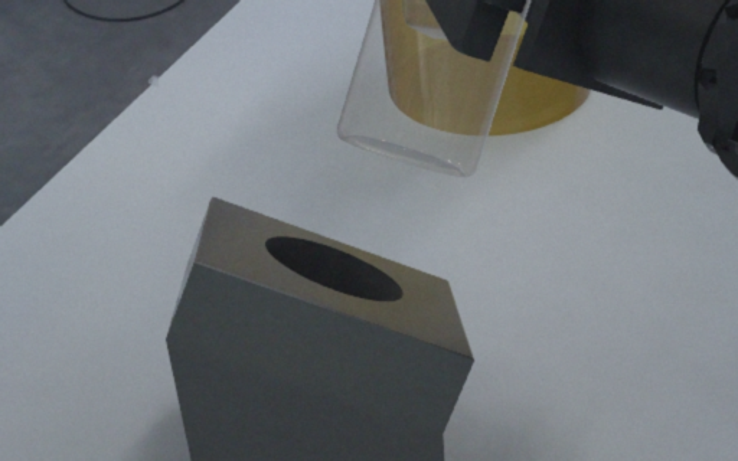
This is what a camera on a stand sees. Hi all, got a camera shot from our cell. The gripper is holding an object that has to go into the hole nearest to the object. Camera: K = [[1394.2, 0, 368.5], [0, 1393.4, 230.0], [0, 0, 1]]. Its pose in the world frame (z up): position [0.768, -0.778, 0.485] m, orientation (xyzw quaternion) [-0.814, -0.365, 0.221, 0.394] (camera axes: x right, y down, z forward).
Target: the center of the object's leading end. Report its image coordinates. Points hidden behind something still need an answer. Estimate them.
(404, 156)
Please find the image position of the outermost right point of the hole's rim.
(403, 295)
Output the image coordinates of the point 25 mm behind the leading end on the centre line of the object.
(420, 103)
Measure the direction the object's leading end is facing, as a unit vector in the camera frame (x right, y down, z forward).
[-0.29, 0.95, 0.15]
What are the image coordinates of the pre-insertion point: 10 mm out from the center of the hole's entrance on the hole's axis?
(342, 248)
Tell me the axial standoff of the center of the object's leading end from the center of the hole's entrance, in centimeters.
5.75
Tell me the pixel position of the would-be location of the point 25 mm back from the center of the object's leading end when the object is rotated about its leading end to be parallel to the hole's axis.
(425, 105)
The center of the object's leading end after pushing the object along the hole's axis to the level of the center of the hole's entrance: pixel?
(358, 272)
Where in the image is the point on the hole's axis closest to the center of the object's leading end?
(380, 151)
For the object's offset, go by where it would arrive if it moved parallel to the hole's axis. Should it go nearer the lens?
Yes
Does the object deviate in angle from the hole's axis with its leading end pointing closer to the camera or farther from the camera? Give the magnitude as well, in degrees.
5 deg closer
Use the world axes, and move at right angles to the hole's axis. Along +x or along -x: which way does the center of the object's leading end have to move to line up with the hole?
-x
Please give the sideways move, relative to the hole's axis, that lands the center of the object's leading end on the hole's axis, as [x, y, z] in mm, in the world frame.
[-2.0, -11.7, 7.6]
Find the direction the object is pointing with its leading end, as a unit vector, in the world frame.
[0.12, -0.55, -0.83]
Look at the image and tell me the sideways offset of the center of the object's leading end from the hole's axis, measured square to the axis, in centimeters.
1.41
